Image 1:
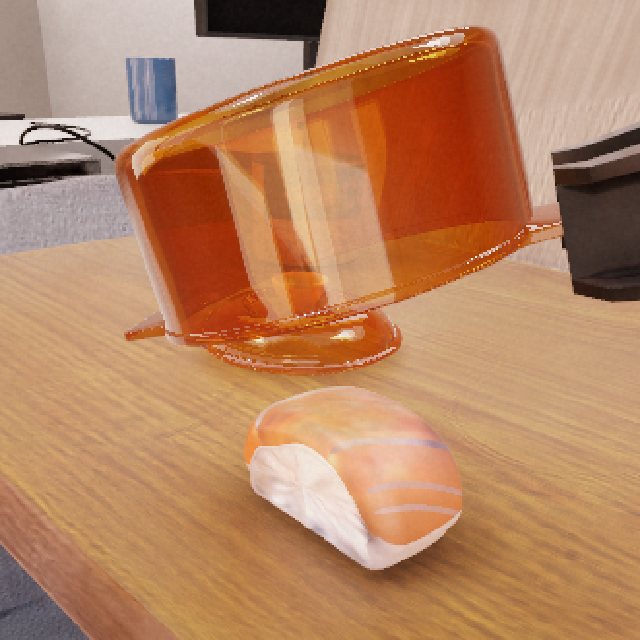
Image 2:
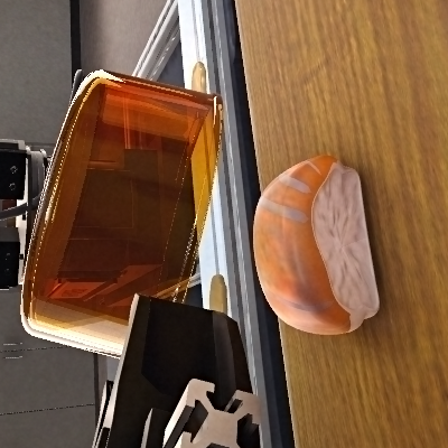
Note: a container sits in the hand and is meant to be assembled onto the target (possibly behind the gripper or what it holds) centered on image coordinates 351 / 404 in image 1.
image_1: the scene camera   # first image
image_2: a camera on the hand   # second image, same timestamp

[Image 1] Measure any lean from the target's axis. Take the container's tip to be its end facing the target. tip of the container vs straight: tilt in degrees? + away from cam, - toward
-5°
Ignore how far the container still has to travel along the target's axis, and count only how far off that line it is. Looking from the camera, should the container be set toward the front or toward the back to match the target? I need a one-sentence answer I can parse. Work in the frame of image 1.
It should be set toward the front.
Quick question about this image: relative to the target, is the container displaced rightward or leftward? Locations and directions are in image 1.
It's displaced leftward.
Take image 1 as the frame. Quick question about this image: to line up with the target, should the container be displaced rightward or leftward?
It should be displaced rightward.
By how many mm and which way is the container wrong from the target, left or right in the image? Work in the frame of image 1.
3 mm left
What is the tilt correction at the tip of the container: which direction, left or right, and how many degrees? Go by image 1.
Left, 18°
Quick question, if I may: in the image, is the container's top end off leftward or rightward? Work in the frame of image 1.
It is off 18° leftward.
